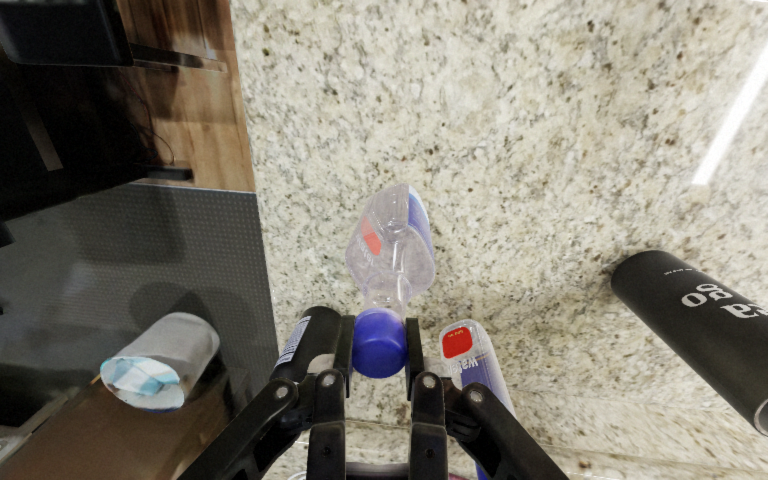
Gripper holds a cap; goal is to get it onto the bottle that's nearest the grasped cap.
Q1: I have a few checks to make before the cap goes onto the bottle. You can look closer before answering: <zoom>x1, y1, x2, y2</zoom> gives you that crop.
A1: <zoom>330, 270, 460, 400</zoom>
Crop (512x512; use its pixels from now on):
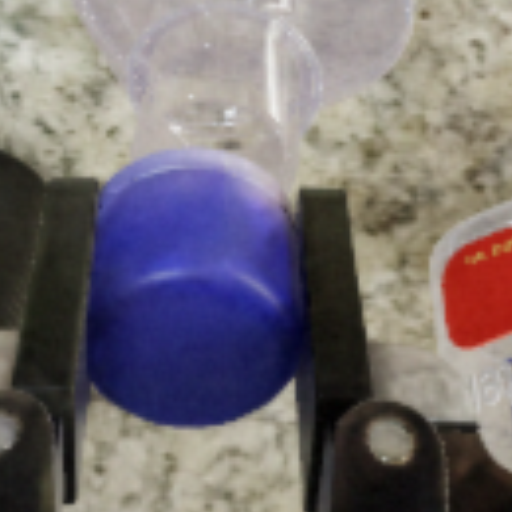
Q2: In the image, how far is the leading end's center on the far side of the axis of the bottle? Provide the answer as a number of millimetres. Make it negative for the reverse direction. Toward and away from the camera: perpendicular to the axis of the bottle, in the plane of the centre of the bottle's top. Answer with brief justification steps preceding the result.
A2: Leading end at (192, 230), bottle at (213, 161)
Gap along the axis ≈ 7.7 mm
Pushed straight on, it lands at (197, 194)
Its miss has a component of 35.2 px further from the camera
Scale that way ≈ 5.14 px/mm
Offset = 35.2 / 5.14 = 6.8 mm
Answer: +6.8
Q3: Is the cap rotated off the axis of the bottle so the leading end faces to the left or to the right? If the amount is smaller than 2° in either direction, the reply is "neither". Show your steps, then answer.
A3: Leading end at (192, 230)
20 mm back along its center line: (190, 336)
If it were straight, that would be at (177, 338)
The difference has a component of 12.5 px to the right
At about 7.62 px/mm, that's 12.5 / 7.62 = 1.6 mm
Its rear end leans asin(1.6 / 20) = 5° that way, so its leading end points to the left
Answer: left
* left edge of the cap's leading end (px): (88, 221)
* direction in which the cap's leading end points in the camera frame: [0.00, -0.42, 0.91]
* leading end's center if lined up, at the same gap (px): (209, 196)
